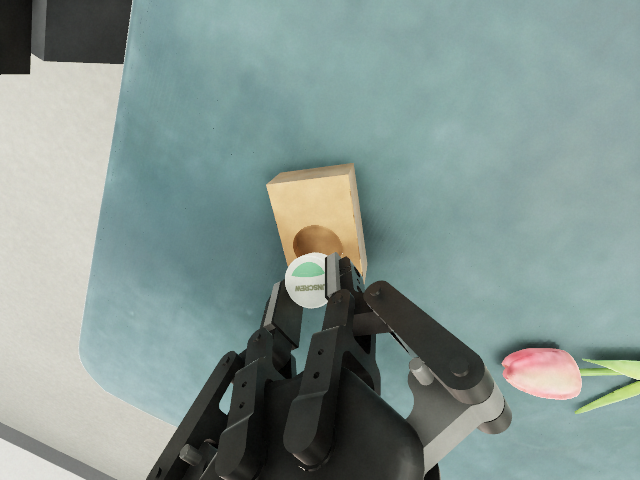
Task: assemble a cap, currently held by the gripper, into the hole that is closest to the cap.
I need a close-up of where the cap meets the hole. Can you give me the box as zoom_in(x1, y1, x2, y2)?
zoom_in(240, 170, 370, 300)
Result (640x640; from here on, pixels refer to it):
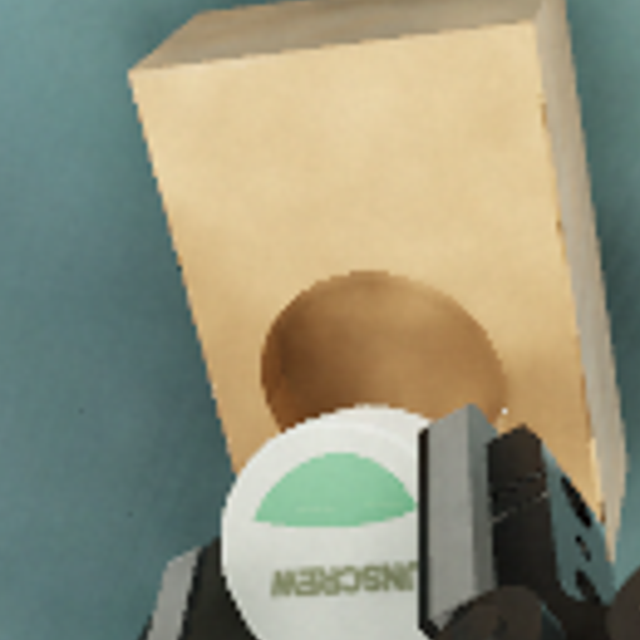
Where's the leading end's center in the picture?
x=377, y=532
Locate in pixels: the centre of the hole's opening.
x=381, y=386
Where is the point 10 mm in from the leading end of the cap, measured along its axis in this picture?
x=350, y=546
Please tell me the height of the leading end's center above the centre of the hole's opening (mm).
19.9
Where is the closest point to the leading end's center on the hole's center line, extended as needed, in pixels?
x=346, y=464
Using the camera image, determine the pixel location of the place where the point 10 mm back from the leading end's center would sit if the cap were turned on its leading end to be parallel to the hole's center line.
x=359, y=579
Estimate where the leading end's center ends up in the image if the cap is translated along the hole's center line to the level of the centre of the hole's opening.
x=409, y=449
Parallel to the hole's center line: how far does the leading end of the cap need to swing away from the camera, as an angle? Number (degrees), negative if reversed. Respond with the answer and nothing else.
-21
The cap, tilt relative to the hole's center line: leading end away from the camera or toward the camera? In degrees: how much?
21° away
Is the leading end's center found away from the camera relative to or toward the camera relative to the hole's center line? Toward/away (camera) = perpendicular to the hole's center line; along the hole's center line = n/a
away
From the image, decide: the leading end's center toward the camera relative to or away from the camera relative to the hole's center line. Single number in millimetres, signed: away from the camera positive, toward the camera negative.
7.7
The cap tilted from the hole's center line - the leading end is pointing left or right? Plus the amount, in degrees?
14° right
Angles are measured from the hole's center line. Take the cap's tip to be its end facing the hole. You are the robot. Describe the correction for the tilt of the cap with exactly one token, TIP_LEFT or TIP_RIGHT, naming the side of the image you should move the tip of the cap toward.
TIP_LEFT
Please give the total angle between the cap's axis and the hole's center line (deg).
25
